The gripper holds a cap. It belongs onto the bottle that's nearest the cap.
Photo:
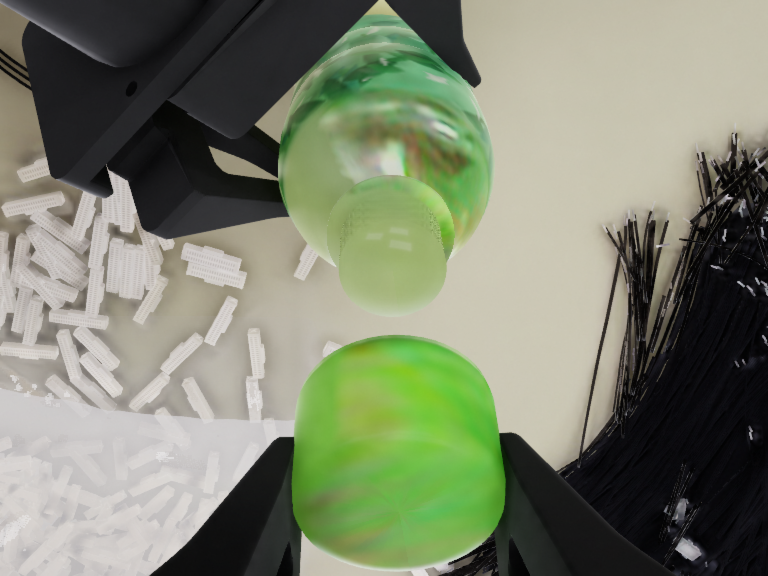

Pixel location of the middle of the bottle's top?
(392, 270)

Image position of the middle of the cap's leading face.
(394, 408)

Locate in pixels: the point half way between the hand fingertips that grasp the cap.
(396, 466)

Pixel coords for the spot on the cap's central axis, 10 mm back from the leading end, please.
(396, 458)

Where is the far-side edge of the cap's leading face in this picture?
(397, 473)

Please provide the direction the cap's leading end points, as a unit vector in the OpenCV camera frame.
[-0.02, -0.59, 0.80]

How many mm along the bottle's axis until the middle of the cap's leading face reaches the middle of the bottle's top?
60 mm

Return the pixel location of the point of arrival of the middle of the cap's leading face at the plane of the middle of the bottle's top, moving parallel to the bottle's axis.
(388, 238)

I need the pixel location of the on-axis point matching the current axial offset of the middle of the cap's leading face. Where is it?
(400, 448)

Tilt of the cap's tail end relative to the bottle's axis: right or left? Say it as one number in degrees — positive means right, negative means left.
0.0

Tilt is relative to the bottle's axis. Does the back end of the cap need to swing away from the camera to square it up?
No

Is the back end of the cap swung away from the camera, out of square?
Yes

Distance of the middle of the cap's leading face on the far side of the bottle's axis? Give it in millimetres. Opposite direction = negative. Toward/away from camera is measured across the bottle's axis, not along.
-8

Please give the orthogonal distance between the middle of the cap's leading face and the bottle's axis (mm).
8
